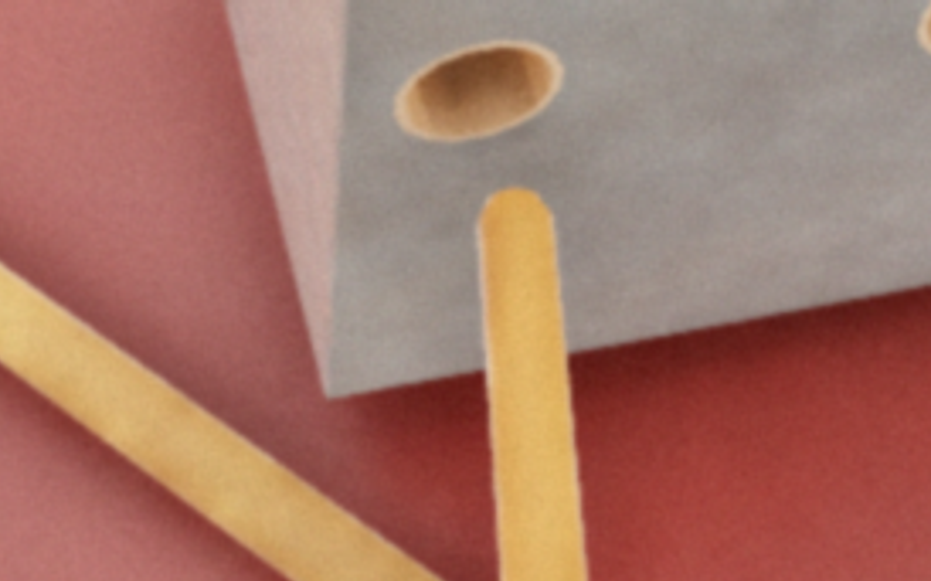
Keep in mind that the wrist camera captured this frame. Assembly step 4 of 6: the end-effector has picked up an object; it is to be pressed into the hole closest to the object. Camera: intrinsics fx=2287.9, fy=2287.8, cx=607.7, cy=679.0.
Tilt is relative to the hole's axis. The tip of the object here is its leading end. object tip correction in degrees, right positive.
-10

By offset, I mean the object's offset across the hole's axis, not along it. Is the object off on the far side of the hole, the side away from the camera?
Yes
